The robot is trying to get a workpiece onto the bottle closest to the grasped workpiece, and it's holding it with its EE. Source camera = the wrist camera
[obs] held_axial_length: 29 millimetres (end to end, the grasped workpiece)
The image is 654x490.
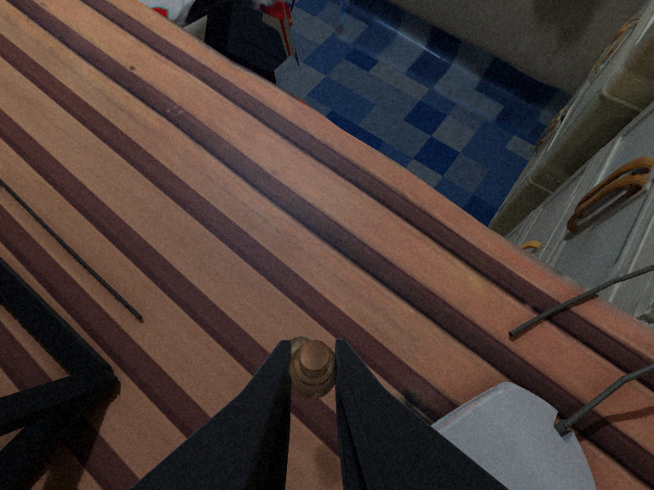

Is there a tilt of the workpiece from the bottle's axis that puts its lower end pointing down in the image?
yes

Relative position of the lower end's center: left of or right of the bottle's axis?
right

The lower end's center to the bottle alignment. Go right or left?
left

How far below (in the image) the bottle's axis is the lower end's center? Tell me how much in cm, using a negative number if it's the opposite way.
0.79

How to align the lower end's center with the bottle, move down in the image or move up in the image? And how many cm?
up, 0.79 cm

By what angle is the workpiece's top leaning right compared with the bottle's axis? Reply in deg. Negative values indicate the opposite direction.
1
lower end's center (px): (313, 374)
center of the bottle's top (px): (300, 351)
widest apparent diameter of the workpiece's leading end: 47 px
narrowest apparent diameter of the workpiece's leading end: 44 px
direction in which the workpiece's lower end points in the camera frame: [-0.03, 0.47, 0.88]
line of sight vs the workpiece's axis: 9°
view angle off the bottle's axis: 7°

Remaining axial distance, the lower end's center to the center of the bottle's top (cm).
Can't tell exactly when looking along the axis: probably 0.80 to 2.20 cm. A look from the side would help.
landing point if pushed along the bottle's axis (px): (314, 376)
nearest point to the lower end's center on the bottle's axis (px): (298, 348)
